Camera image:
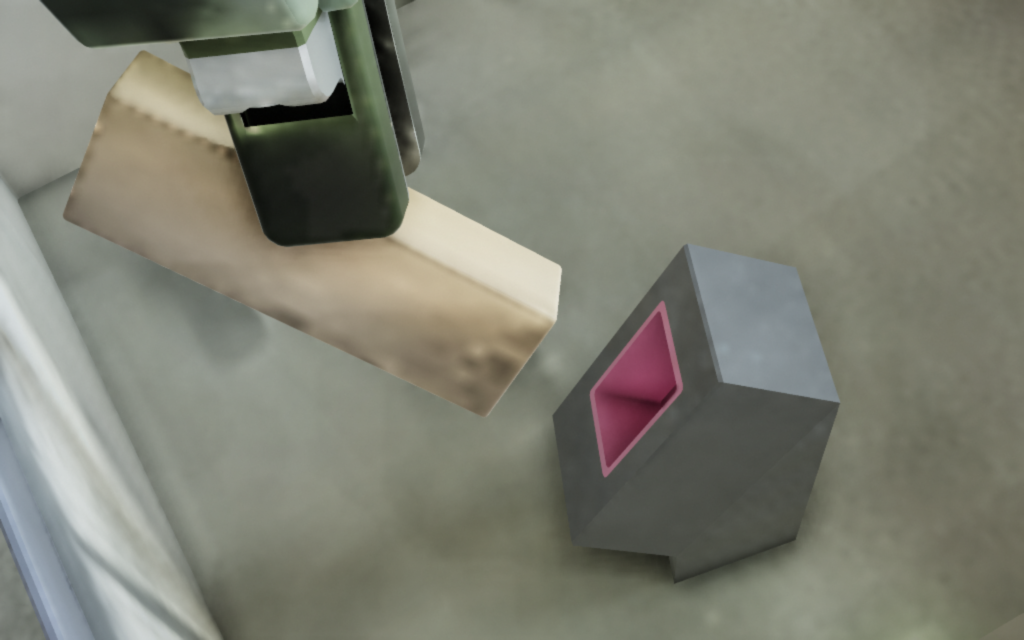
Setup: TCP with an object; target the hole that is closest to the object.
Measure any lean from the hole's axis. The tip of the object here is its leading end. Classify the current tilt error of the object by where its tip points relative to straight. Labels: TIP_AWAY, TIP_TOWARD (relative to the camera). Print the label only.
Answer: TIP_TOWARD
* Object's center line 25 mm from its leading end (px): (390, 278)
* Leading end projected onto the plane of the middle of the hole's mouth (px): (647, 364)

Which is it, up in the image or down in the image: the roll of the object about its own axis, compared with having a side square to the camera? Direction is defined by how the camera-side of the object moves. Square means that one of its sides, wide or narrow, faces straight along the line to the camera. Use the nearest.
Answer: Down
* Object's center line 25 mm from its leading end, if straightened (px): (382, 318)

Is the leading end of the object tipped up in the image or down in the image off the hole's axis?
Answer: Down
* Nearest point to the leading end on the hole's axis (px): (511, 370)

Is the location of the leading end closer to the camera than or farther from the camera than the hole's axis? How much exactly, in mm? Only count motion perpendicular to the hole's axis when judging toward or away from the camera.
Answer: 3.5 mm closer

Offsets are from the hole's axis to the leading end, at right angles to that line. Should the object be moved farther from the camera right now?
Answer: Yes
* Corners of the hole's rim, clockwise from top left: (659, 309), (678, 389), (607, 469), (593, 392)
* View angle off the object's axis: 76°

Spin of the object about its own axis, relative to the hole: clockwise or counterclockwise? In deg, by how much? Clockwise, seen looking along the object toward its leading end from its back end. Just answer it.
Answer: 9° counterclockwise

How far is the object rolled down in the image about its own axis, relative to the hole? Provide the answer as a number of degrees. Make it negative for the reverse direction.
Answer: -9
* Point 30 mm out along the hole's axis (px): (476, 365)
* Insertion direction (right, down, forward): [0.91, 0.17, 0.37]
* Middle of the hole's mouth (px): (633, 391)
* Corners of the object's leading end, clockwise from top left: (563, 265), (559, 319), (485, 420), (494, 364)
